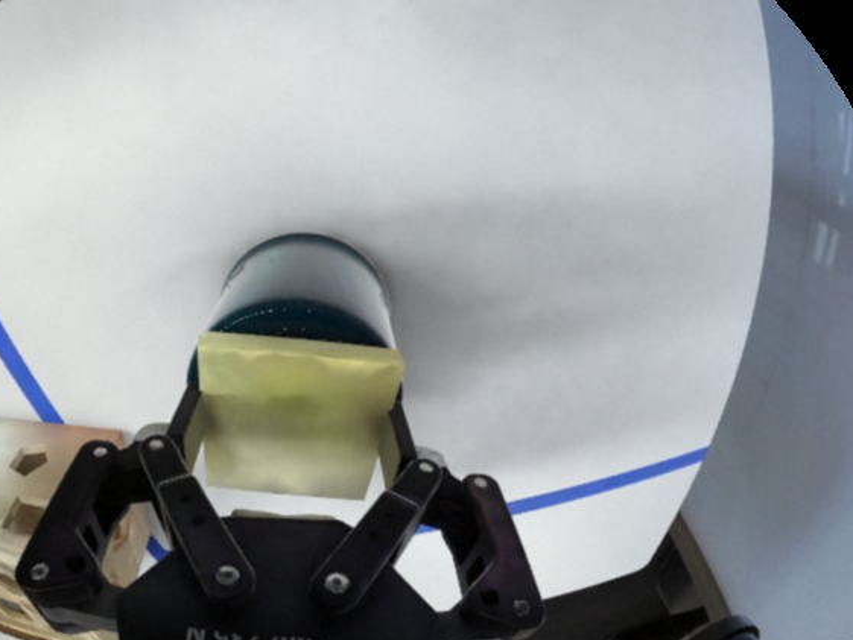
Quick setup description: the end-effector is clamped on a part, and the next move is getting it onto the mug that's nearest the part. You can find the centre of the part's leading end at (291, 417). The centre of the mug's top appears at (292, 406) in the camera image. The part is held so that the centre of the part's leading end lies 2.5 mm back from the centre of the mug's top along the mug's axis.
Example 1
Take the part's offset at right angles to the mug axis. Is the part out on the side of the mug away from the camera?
Yes

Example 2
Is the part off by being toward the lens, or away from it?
Away from the lens, 4.4 mm.

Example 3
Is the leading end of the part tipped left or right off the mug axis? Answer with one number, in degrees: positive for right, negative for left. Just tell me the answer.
0

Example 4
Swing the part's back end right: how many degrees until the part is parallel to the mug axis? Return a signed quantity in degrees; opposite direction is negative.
0

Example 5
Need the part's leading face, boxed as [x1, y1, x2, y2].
[201, 327, 399, 486]

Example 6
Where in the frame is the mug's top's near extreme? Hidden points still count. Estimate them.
(304, 307)

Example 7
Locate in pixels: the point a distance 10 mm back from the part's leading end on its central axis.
(289, 432)

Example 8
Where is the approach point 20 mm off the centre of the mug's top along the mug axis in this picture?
(288, 437)

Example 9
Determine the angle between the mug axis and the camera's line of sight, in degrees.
38°

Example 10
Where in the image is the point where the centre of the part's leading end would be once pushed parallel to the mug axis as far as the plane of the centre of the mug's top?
(291, 413)

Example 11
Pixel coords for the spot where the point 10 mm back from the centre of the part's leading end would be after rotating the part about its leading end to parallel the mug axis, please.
(289, 432)
